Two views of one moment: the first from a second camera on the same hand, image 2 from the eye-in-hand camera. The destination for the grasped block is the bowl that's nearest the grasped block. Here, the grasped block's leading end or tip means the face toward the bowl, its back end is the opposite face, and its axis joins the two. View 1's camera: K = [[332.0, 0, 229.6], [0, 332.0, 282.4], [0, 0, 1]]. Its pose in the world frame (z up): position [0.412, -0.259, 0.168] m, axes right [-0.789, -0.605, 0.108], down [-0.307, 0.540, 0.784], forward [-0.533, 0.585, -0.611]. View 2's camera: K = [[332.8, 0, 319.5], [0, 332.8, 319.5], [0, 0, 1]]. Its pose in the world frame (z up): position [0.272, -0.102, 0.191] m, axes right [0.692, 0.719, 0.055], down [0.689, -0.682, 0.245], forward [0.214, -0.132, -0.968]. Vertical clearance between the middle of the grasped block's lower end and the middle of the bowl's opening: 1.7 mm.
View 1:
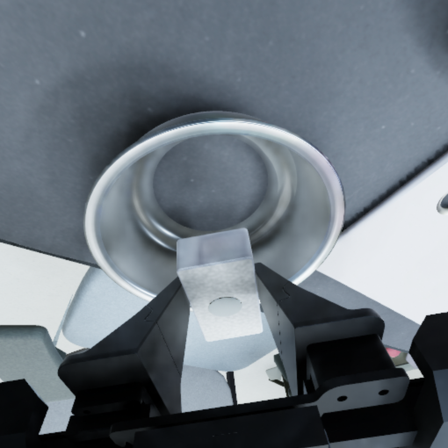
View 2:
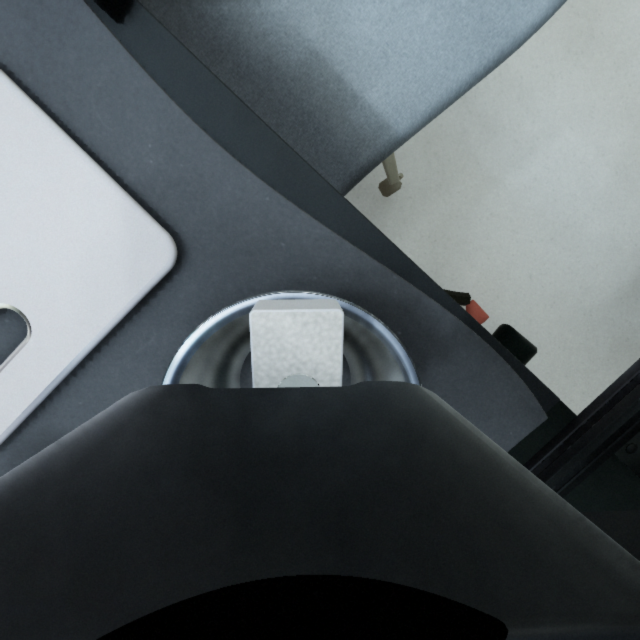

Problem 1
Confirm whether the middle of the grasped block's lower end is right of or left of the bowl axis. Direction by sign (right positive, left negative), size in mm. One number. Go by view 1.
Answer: 0.4

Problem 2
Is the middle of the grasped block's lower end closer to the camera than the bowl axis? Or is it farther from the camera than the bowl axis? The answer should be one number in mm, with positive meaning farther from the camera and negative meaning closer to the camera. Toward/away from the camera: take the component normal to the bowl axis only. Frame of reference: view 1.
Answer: 26.6

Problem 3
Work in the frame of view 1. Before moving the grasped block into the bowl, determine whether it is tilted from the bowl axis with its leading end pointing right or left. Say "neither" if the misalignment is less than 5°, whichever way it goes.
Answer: neither
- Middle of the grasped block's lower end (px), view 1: (222, 276)
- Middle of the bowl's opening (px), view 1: (217, 242)
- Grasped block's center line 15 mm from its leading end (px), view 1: (225, 297)
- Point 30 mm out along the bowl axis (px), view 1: (223, 288)
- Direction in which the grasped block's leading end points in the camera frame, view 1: [-0.10, -0.78, 0.62]
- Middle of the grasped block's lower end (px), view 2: (298, 373)
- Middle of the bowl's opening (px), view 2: (294, 422)
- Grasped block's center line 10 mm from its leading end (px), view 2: (297, 383)
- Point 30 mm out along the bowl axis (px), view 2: (293, 463)
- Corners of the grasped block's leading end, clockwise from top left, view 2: (255, 299), (338, 298), (335, 439), (261, 441)
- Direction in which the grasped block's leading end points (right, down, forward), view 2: [-0.06, -0.26, 0.97]
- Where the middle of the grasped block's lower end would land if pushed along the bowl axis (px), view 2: (298, 372)
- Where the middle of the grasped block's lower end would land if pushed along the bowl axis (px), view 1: (222, 274)

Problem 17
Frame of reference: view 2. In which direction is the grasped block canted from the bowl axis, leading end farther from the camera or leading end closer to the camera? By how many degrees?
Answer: 1° closer
